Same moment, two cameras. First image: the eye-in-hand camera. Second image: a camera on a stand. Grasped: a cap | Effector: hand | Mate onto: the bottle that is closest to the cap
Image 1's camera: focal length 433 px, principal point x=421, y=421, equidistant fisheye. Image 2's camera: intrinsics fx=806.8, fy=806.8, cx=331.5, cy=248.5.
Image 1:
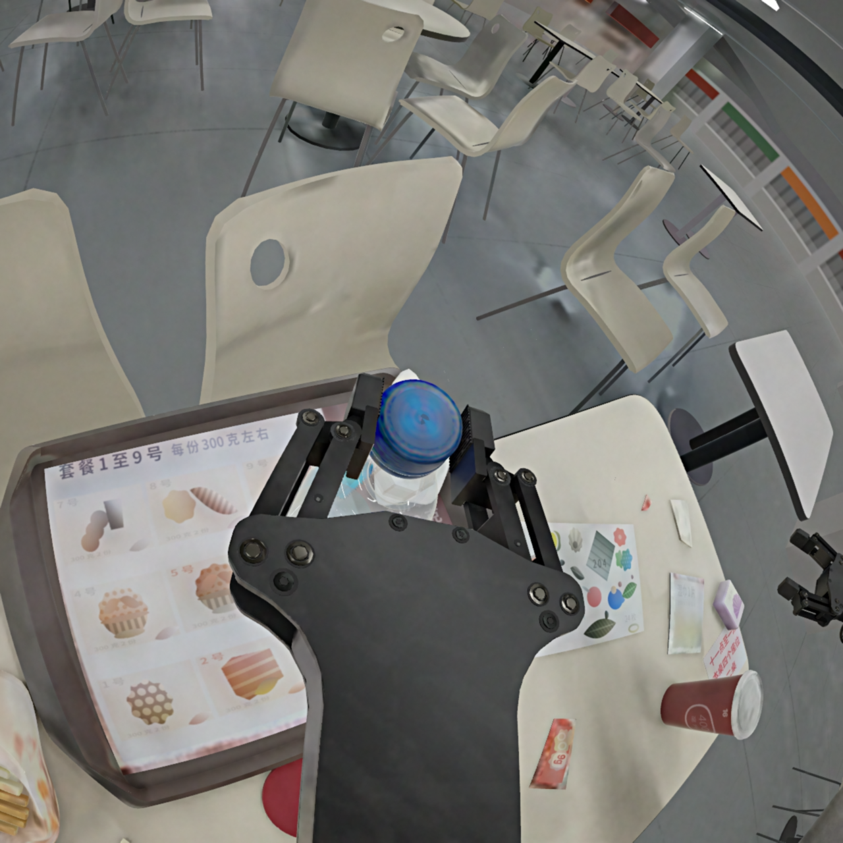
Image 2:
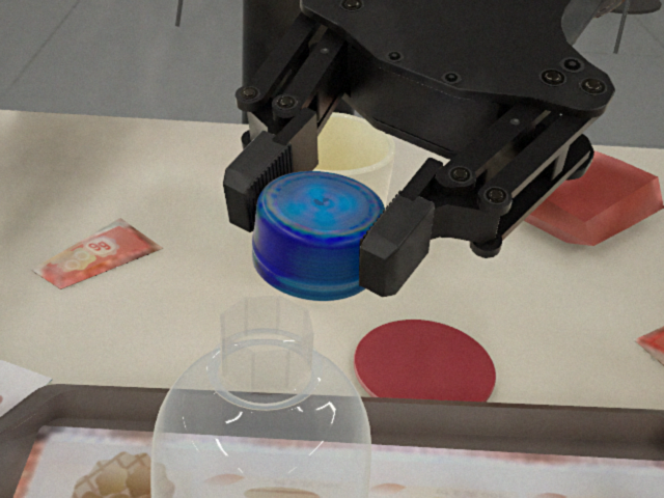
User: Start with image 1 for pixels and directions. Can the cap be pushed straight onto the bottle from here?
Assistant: Not yet. Tilt the cap's back end 4° right, pivoting on its leading end. Move the cap 13 mm right. Then slide it straight on.
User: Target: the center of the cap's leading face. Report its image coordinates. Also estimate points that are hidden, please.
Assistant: x=405, y=438
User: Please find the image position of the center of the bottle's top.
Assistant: x=410, y=464
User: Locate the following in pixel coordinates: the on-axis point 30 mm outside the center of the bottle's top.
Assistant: x=443, y=439
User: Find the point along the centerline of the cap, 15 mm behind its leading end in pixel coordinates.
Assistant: x=420, y=420
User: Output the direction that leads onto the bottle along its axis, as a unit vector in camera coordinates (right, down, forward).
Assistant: [-0.42, 0.39, 0.82]
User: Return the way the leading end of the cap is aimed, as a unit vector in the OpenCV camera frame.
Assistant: [-0.36, 0.42, 0.84]
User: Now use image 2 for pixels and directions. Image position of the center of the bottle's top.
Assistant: x=266, y=323
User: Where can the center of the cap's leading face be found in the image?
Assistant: x=315, y=260
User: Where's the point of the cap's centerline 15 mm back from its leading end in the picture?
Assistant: x=322, y=210
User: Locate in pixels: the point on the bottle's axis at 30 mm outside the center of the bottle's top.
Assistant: x=268, y=230
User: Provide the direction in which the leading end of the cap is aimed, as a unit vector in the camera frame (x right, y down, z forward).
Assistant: [-0.12, 0.79, 0.60]
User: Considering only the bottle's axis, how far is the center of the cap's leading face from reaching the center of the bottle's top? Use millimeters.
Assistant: 25 mm
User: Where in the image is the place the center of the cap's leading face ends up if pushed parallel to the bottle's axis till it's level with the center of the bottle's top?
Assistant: x=310, y=338
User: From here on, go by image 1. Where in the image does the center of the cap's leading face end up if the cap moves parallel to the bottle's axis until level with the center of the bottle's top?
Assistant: x=381, y=459
